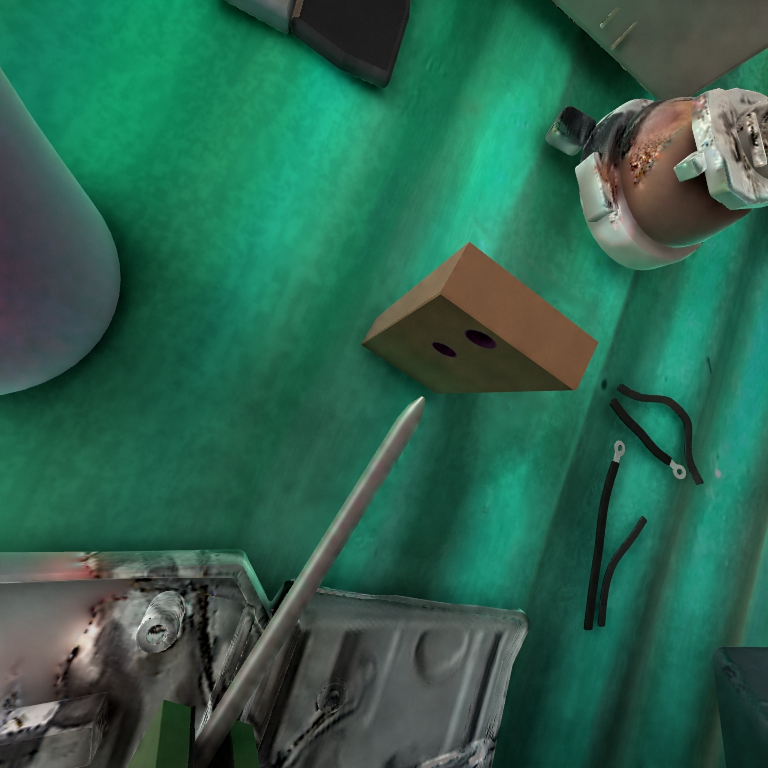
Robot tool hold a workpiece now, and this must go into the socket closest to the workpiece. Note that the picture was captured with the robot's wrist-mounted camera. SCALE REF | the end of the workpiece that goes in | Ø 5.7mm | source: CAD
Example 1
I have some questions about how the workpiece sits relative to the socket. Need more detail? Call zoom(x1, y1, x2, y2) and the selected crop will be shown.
zoom(330, 220, 570, 460)
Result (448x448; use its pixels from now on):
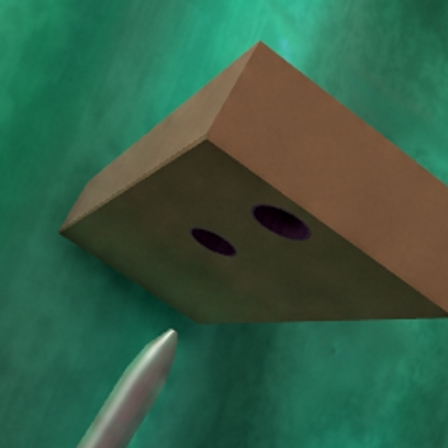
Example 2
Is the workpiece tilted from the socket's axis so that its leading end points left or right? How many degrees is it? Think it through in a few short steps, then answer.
Leading end at [174, 331]
10 mm back along its center line: [135, 392]
If it were straight, that would be at [139, 394]
The difference has a component of 4.5 px left
At about 7.32 px/mm, that's 4.5 / 7.32 = 0.6 mm
Its tail end leans asin(0.6 / 10) = 3° that way, so its leading end points right
Final answer: right, 3 degrees
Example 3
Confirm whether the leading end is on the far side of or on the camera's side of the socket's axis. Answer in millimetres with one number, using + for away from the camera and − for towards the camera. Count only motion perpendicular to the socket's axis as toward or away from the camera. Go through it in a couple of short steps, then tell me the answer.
Leading end at [174, 331], socket at [280, 222]
Gap along the axis ≈ 22.2 mm
Pushed straight in, it lands at [246, 199]
Its miss has a component of 6.0 px towards the camera
Scale that way ≈ 2.79 px/mm
Offset = 6.0 / 2.79 = 2.2 mm
Final answer: -2.2
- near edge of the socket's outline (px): [287, 212]
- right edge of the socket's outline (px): [307, 236]
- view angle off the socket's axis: 67 degrees
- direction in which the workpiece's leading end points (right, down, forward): [0.54, -0.84, 0.08]
